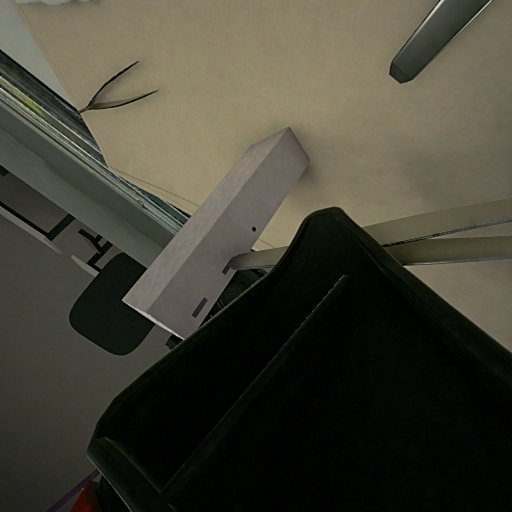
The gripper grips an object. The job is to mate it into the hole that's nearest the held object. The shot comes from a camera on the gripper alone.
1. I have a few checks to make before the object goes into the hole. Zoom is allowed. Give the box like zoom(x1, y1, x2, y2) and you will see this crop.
zoom(200, 210, 300, 310)
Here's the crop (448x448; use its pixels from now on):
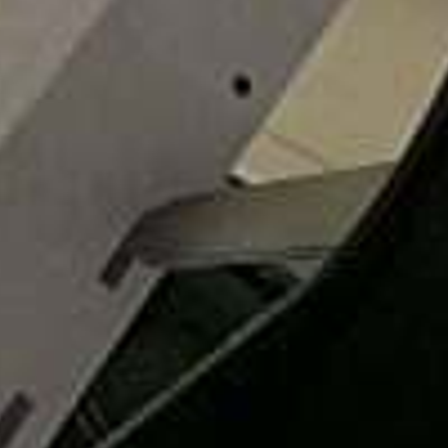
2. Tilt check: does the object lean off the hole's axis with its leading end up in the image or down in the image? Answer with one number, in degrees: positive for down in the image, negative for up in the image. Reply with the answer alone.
6.1
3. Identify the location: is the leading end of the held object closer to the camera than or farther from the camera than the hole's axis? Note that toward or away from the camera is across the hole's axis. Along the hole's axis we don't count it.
Closer
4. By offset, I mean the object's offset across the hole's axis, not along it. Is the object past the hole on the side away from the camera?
No
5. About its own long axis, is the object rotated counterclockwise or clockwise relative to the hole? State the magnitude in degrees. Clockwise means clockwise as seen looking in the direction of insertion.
0.7° clockwise
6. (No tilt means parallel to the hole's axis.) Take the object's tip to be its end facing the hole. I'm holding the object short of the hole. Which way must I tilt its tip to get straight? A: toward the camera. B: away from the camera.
B
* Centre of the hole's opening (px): (129, 249)
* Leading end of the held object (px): (136, 236)
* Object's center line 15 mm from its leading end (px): (243, 224)
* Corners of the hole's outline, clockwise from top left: (145, 205), (162, 221), (112, 293), (95, 277)
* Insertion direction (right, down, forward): [-0.62, -0.01, 0.78]
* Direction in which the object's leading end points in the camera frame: [-0.72, 0.09, 0.69]
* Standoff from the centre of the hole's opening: 5.7 mm
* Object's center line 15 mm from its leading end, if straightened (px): (226, 240)
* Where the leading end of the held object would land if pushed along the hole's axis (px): (105, 234)
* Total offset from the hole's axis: 3.3 mm
